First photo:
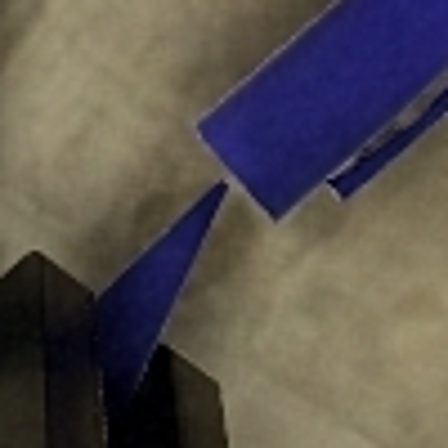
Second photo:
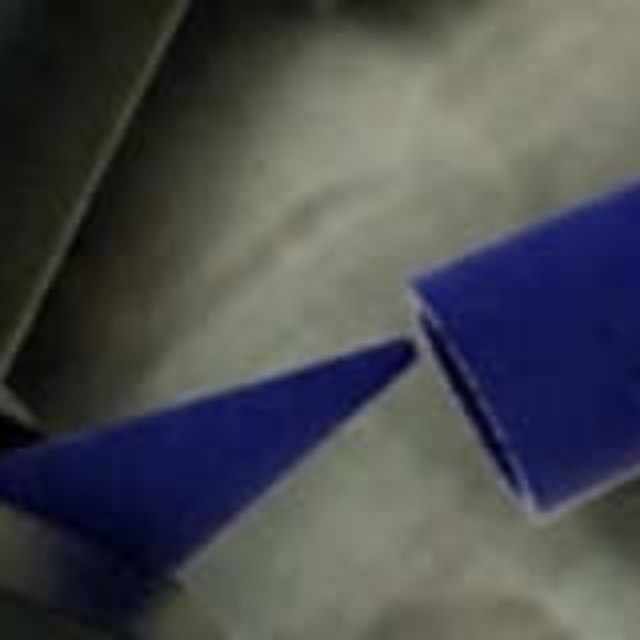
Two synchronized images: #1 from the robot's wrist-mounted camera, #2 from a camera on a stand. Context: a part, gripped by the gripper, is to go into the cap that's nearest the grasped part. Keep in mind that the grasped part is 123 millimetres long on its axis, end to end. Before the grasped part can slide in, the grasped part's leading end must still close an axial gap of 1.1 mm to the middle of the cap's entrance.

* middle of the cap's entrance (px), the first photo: (234, 174)
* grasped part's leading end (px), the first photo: (224, 182)
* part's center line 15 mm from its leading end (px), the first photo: (126, 320)
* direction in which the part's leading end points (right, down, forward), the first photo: [0.60, -0.79, 0.13]
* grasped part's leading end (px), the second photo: (414, 346)
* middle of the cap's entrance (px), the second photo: (472, 407)
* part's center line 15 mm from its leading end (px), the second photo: (106, 517)
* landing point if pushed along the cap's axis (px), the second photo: (436, 336)
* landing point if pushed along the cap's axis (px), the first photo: (233, 174)
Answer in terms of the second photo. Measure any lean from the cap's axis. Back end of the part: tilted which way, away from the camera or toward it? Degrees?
Toward the camera, 12°
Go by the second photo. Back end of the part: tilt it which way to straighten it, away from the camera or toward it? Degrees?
Away from the camera, 12°
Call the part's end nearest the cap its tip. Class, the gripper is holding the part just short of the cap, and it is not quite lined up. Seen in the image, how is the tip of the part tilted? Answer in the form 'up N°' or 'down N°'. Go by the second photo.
up 4°
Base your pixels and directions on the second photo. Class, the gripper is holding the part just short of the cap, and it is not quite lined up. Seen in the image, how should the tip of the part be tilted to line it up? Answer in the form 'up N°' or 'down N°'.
down 4°
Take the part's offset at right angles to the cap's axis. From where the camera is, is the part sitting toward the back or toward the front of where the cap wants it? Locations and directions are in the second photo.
front
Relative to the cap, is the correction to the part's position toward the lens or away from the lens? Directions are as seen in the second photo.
Away from the lens
